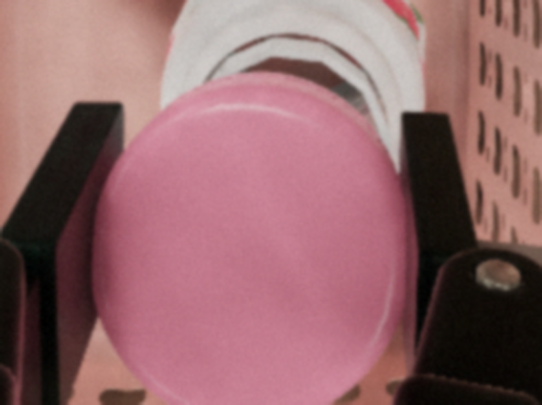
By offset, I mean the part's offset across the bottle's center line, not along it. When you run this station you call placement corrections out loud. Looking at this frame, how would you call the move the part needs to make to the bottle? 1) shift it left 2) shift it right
2
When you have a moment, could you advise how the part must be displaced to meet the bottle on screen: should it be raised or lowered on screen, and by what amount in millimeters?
Raised, 2 mm
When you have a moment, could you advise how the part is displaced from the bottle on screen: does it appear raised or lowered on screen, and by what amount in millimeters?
Lowered, 2 mm
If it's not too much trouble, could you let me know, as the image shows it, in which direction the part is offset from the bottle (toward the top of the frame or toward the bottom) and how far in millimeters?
Toward the bottom of the frame, 2 mm
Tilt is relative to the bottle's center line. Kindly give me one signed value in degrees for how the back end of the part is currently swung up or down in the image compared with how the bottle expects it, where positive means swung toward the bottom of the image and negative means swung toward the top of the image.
-4°
